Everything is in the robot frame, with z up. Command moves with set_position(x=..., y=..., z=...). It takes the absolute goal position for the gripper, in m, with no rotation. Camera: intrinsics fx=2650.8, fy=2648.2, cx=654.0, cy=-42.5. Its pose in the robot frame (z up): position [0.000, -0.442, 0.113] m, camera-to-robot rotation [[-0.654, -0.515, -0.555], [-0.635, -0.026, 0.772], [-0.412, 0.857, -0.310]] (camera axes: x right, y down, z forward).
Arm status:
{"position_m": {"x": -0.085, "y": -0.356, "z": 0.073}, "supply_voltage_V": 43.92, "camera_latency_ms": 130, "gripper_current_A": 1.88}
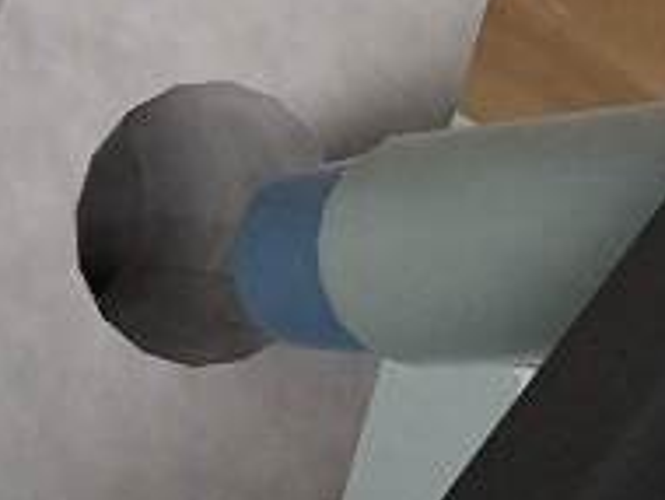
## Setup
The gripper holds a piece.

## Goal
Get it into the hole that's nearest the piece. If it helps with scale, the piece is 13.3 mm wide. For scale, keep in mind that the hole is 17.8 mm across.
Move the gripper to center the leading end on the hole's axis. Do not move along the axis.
set_position(x=-0.082, y=-0.356, z=0.072)
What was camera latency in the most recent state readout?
130 ms
